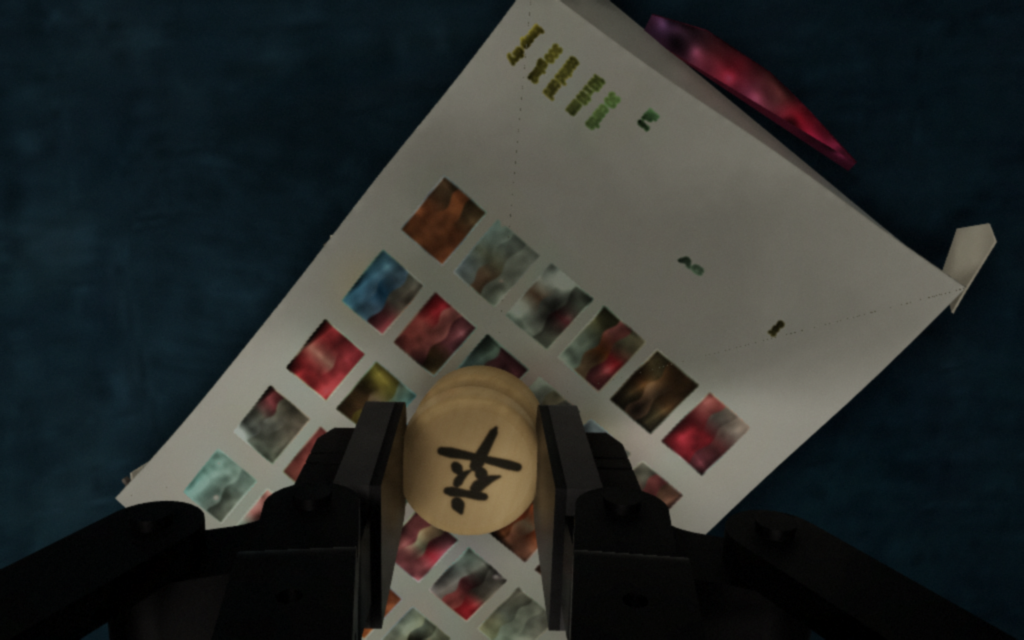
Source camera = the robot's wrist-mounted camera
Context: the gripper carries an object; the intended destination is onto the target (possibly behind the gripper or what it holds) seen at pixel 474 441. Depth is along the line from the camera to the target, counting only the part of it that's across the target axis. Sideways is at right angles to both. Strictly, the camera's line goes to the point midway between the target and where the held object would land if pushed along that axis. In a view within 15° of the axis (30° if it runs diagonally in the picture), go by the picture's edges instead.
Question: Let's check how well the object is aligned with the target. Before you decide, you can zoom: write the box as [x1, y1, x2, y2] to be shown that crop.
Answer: [350, 350, 610, 610]
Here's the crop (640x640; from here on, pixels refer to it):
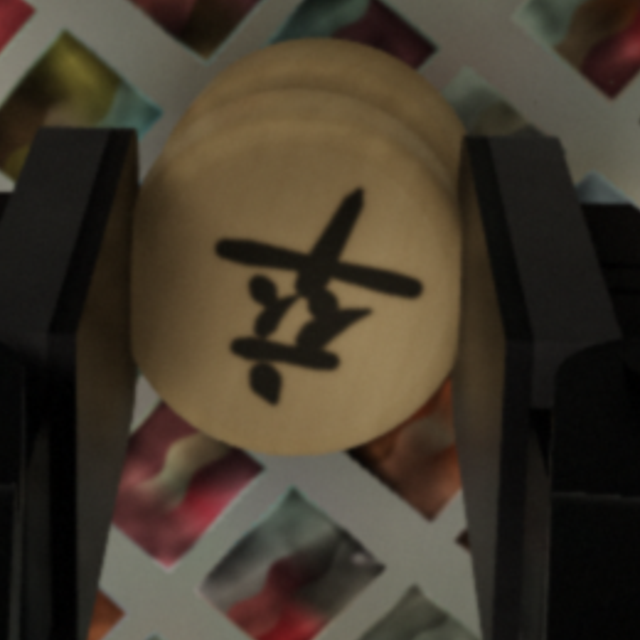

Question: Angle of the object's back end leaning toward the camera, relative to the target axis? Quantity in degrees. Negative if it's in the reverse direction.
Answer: 6.7

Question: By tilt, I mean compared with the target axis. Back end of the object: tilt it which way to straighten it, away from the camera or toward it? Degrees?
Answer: Away from the camera, 6.7°

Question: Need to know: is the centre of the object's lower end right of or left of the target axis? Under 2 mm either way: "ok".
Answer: ok

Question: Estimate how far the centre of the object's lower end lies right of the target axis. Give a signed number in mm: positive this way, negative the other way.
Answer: 0.3

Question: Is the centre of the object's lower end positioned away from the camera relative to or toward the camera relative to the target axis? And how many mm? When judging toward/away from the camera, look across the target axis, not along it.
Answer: Toward, 0.4 mm

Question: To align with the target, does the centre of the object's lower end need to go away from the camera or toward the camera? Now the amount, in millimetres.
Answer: Away, 0.4 mm

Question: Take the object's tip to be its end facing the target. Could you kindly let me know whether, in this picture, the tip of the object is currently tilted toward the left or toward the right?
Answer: The tip is tilted toward the left.

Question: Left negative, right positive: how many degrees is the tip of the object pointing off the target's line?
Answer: -7.8°

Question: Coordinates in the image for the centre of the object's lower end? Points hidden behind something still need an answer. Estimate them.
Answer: (297, 249)

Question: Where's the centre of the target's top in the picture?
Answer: (306, 224)

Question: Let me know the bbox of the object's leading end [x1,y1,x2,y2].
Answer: [128, 85, 465, 408]

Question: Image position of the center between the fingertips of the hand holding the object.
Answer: (295, 297)

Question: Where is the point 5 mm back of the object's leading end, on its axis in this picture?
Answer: (296, 271)

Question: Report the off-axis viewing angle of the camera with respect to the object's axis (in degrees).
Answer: 18.6°

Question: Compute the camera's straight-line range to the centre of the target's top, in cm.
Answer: 17.3 cm

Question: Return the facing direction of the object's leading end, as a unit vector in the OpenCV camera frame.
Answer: [-0.03, -0.18, 0.98]

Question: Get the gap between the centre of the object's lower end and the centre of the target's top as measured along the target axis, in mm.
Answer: 5.9 mm

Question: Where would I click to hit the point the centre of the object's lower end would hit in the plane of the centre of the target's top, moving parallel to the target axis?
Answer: (311, 221)

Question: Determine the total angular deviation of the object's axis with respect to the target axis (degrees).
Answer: 10.2°
